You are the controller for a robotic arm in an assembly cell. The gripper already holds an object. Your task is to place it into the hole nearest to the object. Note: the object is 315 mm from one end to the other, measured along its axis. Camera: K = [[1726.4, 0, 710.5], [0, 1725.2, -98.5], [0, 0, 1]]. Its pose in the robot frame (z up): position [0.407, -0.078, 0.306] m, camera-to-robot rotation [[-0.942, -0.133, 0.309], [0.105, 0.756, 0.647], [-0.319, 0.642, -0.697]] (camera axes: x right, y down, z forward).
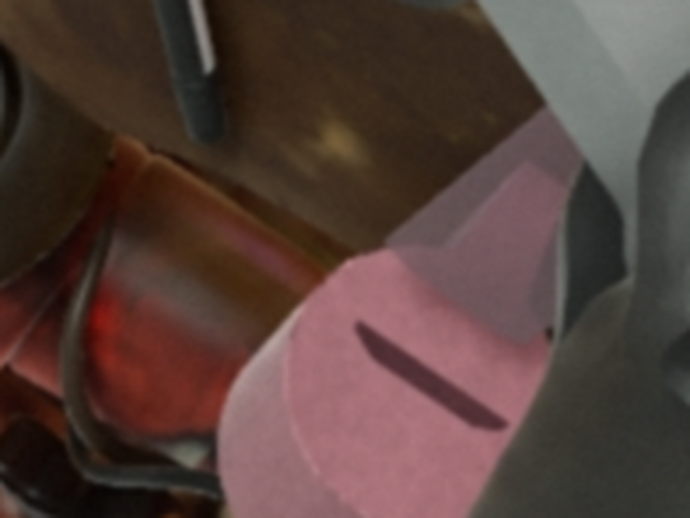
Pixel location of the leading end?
x=452, y=295
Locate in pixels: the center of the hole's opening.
x=428, y=382
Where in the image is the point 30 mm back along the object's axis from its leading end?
x=522, y=245
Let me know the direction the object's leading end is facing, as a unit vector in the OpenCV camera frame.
[-0.54, 0.47, 0.70]
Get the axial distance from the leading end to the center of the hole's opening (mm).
21.0 mm
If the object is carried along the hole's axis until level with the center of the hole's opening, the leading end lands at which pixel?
x=414, y=331
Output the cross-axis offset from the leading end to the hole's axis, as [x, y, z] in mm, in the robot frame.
[-6.1, 4.7, 7.8]
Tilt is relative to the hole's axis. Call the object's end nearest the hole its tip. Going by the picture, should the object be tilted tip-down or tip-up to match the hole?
tip-down
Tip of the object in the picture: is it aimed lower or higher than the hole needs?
higher
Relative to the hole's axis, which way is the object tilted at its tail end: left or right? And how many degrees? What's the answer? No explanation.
right, 3°
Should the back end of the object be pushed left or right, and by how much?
Left, 3°
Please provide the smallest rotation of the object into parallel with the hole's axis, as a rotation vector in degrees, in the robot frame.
[1, 0, 4]
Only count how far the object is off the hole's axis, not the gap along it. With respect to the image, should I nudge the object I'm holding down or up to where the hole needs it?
down
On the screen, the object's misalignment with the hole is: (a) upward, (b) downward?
(a) upward
